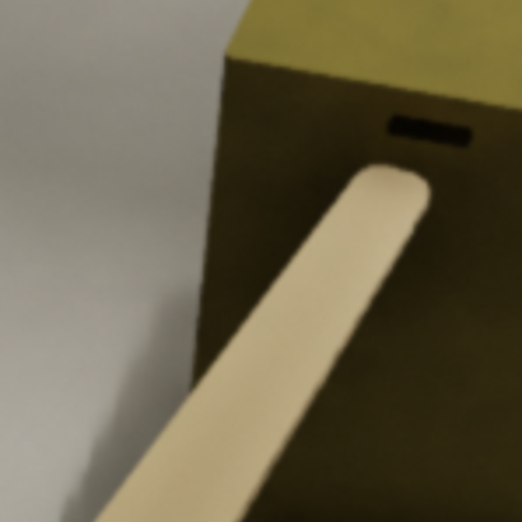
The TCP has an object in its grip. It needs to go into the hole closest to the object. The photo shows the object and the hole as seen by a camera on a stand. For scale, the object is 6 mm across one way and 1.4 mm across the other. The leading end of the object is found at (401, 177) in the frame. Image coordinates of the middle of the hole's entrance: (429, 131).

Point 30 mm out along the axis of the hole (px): (348, 441)
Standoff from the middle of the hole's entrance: 2 mm
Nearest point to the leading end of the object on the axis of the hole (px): (424, 148)
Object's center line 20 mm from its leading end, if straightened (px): (346, 375)
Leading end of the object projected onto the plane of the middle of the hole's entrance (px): (405, 160)
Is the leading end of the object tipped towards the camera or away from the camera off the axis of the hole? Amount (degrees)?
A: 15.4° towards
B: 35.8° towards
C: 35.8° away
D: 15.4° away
D
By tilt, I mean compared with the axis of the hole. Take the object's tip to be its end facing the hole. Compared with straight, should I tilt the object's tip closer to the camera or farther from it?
Closer to the camera.
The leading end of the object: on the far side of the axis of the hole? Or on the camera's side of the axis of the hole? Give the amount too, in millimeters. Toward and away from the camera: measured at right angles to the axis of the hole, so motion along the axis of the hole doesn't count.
3 mm to the far side
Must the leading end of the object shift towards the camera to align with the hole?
Yes
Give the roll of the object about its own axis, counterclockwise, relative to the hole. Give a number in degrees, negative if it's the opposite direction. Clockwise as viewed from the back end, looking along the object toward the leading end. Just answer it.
-4.5
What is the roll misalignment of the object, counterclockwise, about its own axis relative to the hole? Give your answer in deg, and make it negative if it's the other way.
-4.5
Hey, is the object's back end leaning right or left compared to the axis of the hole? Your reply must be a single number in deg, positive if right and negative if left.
-8.4
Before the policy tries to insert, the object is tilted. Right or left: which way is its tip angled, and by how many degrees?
Right, 8.4 degrees
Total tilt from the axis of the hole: 17.5°
